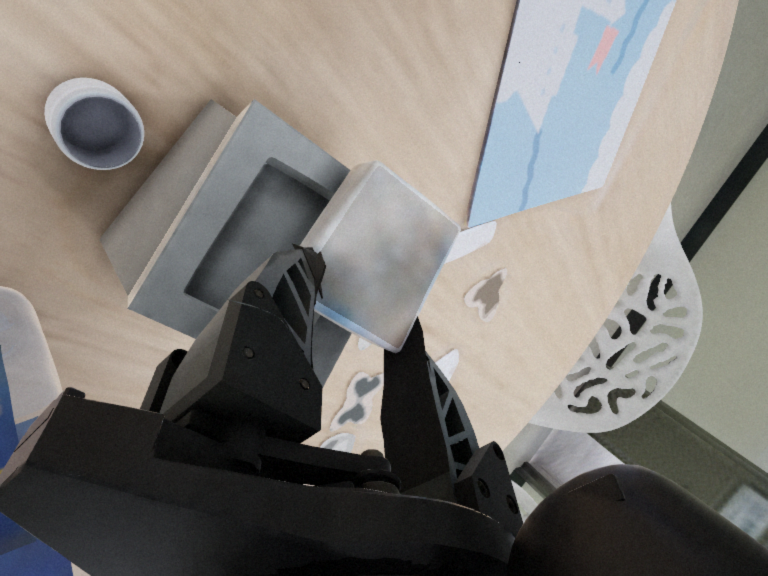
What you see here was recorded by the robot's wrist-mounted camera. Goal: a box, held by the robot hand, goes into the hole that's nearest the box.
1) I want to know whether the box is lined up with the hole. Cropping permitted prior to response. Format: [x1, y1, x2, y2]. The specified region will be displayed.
[130, 0, 590, 460]
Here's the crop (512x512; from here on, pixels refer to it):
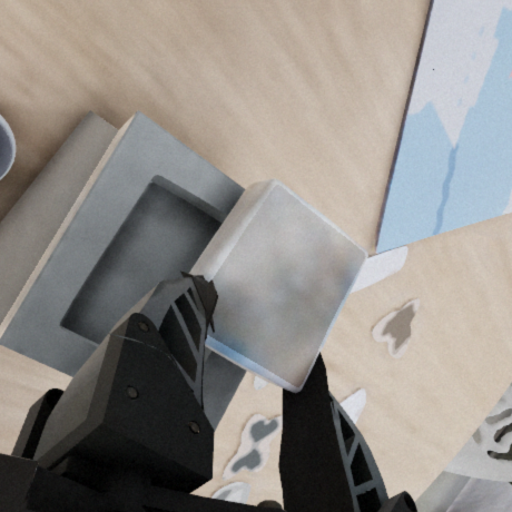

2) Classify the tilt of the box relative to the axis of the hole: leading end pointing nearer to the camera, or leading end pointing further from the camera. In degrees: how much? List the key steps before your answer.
Leading end at [256, 282]
20 mm back along its center line: [284, 284]
If it were straight, that would be at [280, 285]
The difference has a component of 4.3 px further from the camera
At about 2.51 px/mm, that's 4.3 / 2.51 = 1.7 mm
Its rear end leans asin(1.7 / 20) = 5° that way, so its leading end points nearer to the camera
Answer: 5 deg nearer

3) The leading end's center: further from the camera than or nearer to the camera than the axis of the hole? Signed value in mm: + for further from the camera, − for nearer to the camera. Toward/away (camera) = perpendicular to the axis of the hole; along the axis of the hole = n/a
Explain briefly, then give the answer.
Leading end at [256, 282], hole at [172, 282]
Gap along the axis ≈ 5.3 mm
Pushed straight in, it lands at [250, 281]
Its miss has a component of 76.8 px further from the camera
Scale that way ≈ 2.5 px/mm
Offset = 76.8 / 2.5 = 30.7 mm
Answer: 30.7

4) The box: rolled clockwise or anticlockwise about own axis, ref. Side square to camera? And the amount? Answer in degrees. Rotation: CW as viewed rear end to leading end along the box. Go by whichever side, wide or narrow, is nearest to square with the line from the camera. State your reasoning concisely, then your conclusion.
Across its leading end, its midline runs from [215, 352] to [294, 216]
Square to the camera, that would run from [252, 363] to [260, 200]
So it's rolled about 31° clockwise
Answer: 31 deg clockwise

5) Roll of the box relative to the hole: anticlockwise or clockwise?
Clockwise

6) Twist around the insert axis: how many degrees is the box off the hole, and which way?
4°, clockwise

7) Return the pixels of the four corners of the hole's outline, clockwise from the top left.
[153, 164], [269, 245], [190, 392], [57, 327]

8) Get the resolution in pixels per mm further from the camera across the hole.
2.7

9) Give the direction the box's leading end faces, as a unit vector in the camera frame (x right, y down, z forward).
[-0.54, -0.09, 0.83]
